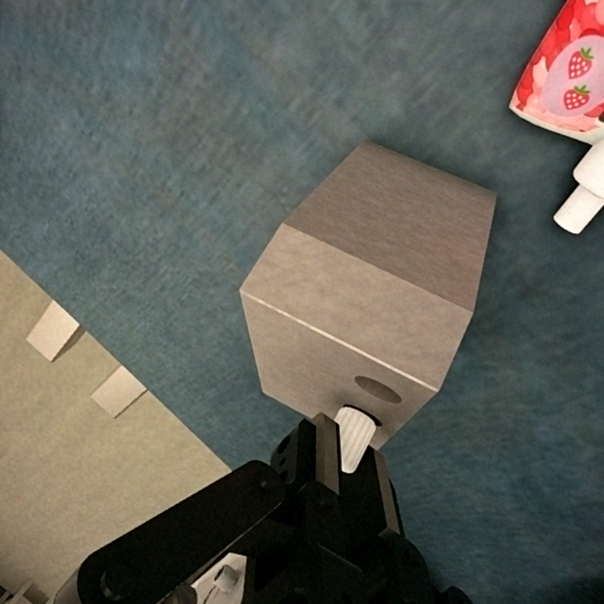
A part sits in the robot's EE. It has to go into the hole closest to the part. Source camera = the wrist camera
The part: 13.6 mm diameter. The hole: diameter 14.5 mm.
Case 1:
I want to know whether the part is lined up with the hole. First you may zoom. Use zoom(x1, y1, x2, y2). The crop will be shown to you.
zoom(310, 380, 410, 480)
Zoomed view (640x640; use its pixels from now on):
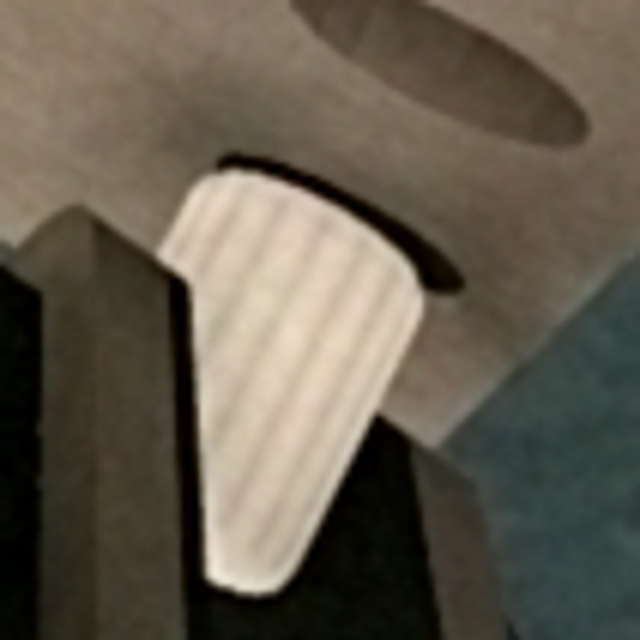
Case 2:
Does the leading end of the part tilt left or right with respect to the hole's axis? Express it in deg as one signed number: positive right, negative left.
1
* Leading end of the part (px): [317, 228]
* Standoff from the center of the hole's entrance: 0.4 mm
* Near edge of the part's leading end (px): [332, 197]
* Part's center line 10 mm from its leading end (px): [233, 393]
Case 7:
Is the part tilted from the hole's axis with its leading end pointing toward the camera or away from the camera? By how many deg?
2 degrees away
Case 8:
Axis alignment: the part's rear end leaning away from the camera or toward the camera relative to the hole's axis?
Toward
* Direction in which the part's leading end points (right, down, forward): [0.49, -0.78, 0.39]
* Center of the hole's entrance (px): [339, 224]
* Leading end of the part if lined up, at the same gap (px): [336, 231]
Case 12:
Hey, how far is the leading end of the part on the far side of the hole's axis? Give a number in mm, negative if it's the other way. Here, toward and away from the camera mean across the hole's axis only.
1.4
